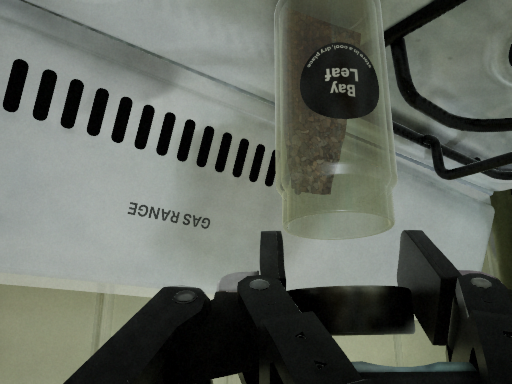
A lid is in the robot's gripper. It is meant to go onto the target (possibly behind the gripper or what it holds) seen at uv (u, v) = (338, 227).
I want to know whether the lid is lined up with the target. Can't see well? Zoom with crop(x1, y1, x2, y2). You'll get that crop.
crop(250, 134, 500, 384)
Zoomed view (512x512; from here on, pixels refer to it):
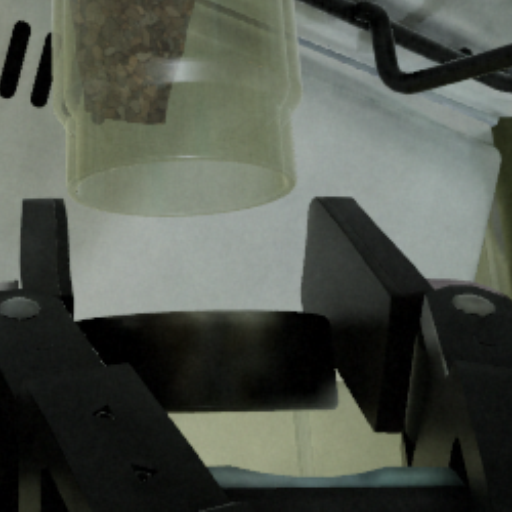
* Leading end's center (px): [190, 323]
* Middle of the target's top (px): [180, 191]
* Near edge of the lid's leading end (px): [190, 309]
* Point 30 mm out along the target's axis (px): [189, 376]
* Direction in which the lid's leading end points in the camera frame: [-0.02, -0.96, 0.29]
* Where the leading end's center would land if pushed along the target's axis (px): [183, 196]
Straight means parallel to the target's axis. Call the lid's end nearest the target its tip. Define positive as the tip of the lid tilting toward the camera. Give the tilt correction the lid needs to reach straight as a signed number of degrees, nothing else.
-2.1
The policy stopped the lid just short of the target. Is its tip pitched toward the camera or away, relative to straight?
Its tip is pitched toward the camera.
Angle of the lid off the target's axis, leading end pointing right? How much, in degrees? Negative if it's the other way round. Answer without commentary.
-1.0
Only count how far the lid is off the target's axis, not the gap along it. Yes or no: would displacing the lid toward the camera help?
Yes
